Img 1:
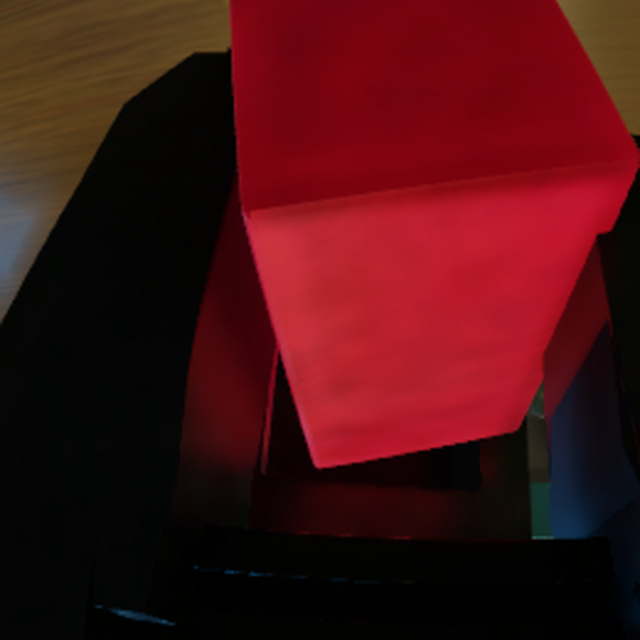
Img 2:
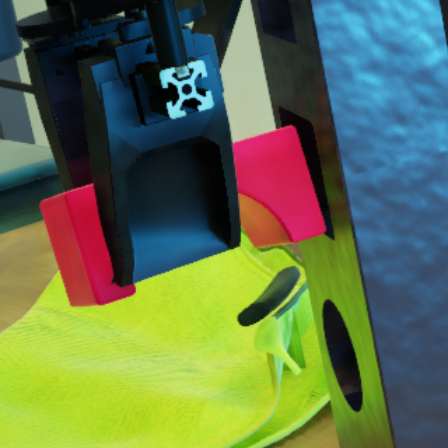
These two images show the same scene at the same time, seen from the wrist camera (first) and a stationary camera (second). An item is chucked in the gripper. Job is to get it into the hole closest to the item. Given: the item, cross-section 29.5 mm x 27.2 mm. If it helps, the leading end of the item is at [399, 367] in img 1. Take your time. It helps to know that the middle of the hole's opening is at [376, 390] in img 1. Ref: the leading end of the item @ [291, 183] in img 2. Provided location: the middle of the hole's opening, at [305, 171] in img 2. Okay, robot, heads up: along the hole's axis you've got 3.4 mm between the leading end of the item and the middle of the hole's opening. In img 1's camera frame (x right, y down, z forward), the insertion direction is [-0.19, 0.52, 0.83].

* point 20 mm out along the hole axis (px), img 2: [228, 191]
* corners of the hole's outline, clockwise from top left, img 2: [277, 105], [312, 122], [335, 241], [299, 216]
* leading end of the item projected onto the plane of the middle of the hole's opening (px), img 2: [304, 179]
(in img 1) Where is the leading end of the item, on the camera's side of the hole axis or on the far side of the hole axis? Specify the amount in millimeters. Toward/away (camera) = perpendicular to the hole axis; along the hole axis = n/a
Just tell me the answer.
far side, 3.3 mm
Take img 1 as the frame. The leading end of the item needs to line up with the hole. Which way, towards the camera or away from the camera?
towards
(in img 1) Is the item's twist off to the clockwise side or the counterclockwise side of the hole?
counterclockwise
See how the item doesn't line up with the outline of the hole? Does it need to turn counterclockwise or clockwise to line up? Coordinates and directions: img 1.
clockwise
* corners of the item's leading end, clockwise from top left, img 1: [289, 304], [472, 274], [519, 432], [315, 471]
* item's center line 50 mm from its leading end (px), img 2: [101, 241]
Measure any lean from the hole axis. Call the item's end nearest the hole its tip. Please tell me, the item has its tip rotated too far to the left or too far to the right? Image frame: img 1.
Too far to the right.
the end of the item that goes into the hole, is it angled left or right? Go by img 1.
right
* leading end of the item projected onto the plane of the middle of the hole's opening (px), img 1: [396, 376]
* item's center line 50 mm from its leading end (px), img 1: [411, 128]
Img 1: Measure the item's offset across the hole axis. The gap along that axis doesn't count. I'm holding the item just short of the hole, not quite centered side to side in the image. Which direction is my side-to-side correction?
Leftward.
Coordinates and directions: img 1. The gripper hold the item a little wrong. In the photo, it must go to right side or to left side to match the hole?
Left side
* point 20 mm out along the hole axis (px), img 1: [396, 331]
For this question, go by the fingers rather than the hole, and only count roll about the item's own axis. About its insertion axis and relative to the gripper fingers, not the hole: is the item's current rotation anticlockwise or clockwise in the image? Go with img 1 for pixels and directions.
anticlockwise
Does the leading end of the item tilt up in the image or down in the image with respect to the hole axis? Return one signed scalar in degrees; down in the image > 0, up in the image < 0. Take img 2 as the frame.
-2.8
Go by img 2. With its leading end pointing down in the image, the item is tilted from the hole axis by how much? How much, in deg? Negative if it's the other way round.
-2.8
